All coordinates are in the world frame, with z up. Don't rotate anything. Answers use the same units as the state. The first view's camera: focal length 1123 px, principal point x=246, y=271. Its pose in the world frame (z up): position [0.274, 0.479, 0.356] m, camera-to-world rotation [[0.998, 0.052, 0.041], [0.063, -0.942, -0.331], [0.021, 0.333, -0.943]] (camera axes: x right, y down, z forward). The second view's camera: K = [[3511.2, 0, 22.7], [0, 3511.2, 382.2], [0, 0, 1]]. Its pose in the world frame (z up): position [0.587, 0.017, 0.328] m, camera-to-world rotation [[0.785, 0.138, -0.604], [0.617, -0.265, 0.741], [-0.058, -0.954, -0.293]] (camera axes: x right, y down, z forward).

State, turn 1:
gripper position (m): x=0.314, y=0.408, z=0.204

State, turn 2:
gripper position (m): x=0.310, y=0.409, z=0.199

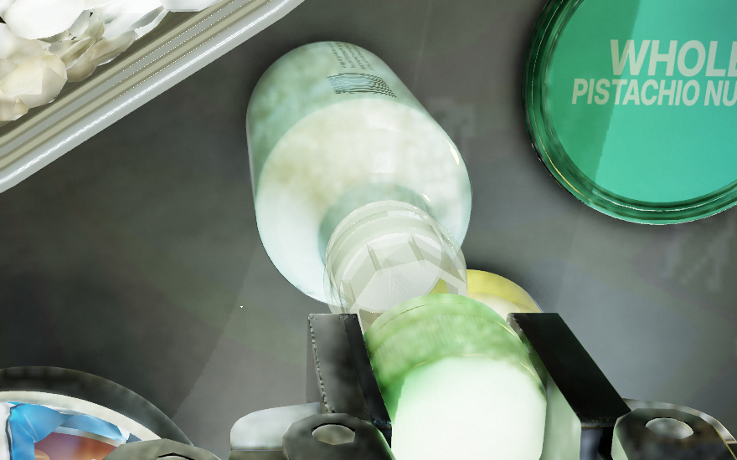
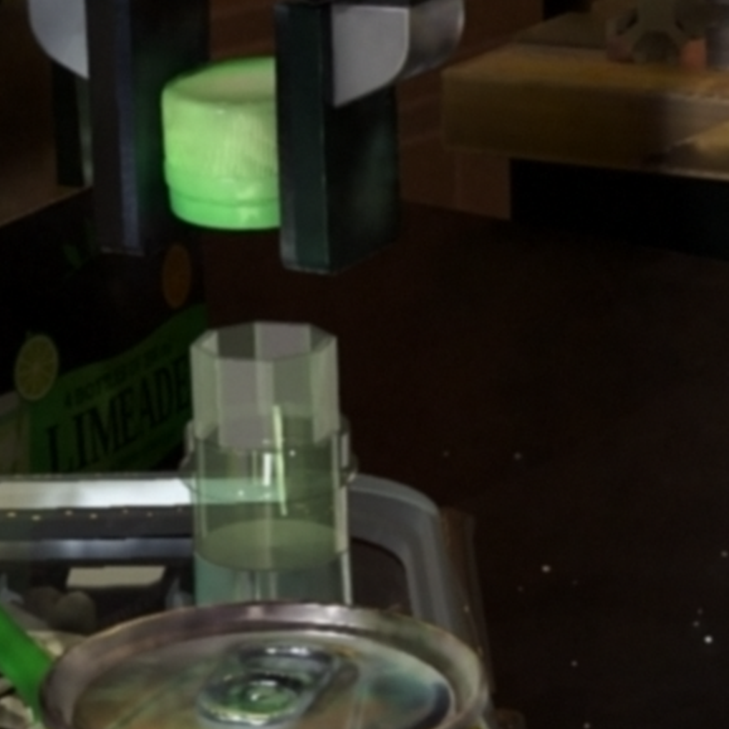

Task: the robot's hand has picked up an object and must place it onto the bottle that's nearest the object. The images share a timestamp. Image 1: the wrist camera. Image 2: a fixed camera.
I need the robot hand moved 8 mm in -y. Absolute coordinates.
x=0.310, y=0.401, z=0.199
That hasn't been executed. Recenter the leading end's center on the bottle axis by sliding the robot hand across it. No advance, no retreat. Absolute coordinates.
x=0.310, y=0.409, z=0.199
